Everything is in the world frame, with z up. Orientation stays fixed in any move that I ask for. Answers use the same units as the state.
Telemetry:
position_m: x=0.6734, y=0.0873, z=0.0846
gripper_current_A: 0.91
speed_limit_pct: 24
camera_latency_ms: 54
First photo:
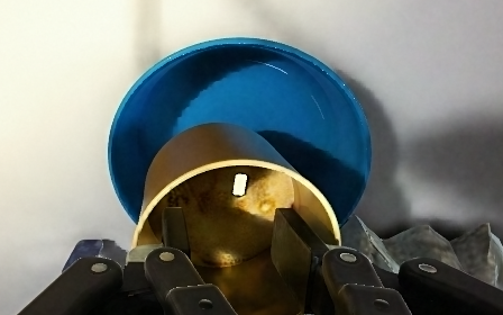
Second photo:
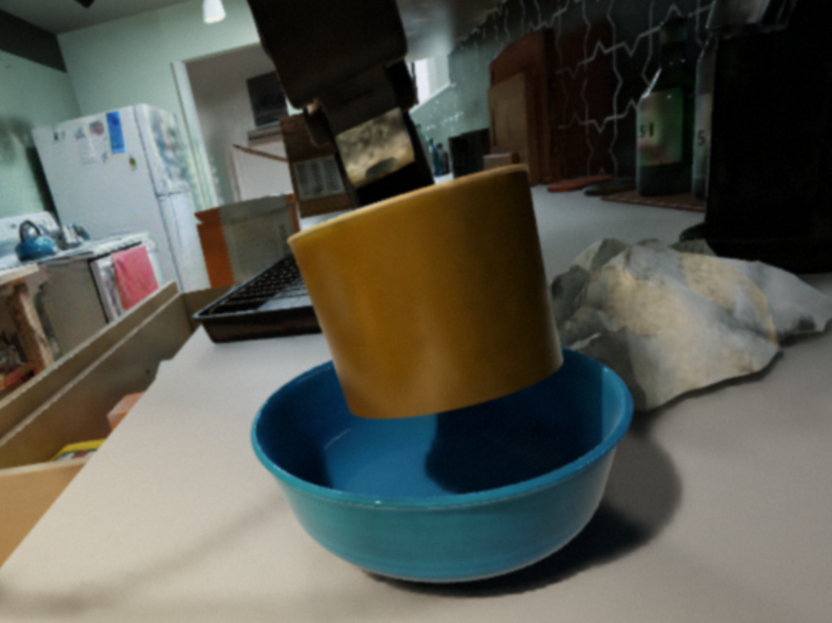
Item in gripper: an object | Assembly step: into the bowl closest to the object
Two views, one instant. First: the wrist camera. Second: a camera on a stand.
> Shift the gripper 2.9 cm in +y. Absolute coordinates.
x=0.6734, y=0.1163, z=0.0846
